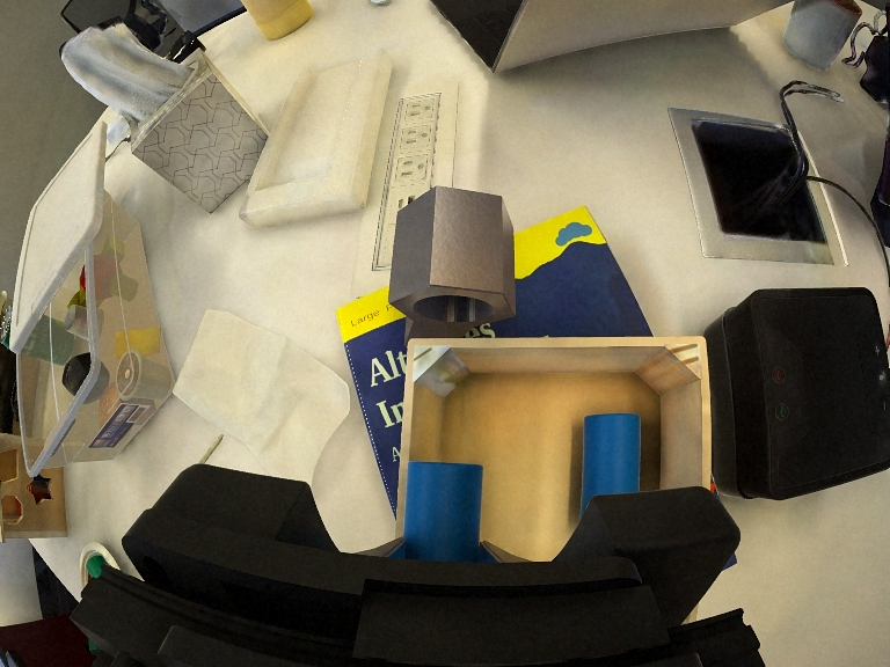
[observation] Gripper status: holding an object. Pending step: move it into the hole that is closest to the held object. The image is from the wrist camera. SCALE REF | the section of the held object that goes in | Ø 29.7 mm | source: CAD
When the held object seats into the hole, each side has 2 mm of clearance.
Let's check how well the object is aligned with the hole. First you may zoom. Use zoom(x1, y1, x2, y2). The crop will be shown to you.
zoom(240, 240, 640, 640)
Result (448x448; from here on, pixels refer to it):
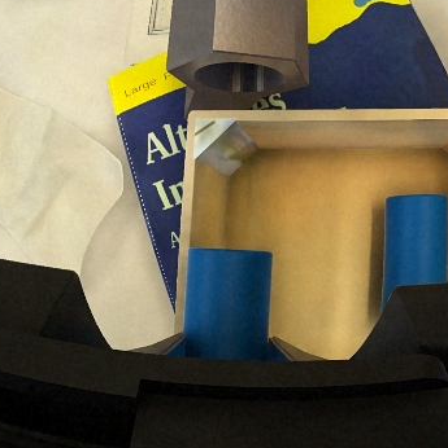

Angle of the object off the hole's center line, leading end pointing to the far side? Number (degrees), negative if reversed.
4.0

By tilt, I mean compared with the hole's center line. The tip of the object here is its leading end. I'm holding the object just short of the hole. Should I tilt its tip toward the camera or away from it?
Toward the camera.

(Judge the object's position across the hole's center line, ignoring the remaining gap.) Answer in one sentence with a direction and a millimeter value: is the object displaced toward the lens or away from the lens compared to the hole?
It is displaced 2 mm away from the lens.

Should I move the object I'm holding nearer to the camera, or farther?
I should move it nearer.

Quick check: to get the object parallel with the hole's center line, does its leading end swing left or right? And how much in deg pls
left, 0.5°

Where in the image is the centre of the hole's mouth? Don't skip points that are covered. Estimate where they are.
(239, 78)

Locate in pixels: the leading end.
(230, 249)

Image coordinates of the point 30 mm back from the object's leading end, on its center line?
(225, 333)

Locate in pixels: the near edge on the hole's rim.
(240, 62)

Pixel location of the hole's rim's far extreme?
(238, 92)

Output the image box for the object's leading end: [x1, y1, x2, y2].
[188, 246, 272, 251]

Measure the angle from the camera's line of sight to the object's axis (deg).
89.4°

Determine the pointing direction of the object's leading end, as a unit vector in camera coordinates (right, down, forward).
[0.05, -0.94, 0.33]

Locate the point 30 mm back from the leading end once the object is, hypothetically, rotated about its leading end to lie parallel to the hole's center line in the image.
(226, 332)

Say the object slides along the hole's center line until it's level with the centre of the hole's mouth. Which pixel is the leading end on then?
(237, 80)
